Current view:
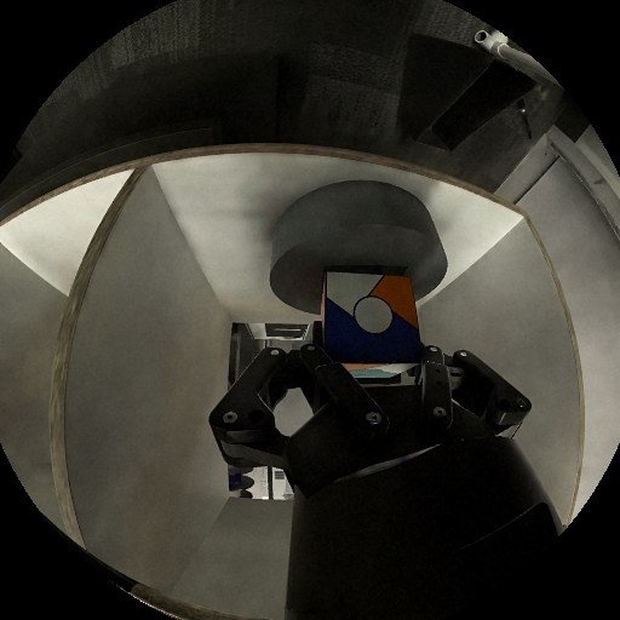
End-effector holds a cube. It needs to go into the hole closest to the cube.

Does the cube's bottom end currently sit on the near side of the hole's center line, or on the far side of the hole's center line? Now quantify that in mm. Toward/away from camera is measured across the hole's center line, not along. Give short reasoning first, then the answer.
Leading end at (361, 294), hole at (360, 286)
Gap along the axis ≈ 8.4 mm
Pushed straight in, it lands at (360, 284)
Its miss has a component of 2.0 px to the near side
Scale that way ≈ 0.6 px/mm
Offset = 2.0 / 0.6 = 3.3 mm
Answer: near side, 3.3 mm
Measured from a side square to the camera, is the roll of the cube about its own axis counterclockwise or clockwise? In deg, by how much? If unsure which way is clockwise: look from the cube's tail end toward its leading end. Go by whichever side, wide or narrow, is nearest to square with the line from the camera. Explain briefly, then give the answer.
Across its leading end, its midline runs from (322, 292) to (397, 296)
Square to the camera, that would run from (323, 296) to (399, 292)
So it's rolled about 13° clockwise
Answer: clockwise, 13°
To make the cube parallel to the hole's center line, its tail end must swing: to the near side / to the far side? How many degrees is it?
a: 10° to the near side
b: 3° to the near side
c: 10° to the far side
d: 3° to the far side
d
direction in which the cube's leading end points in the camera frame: [0.04, -0.91, 0.41]
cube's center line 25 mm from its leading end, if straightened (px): (364, 326)
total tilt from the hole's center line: 4°
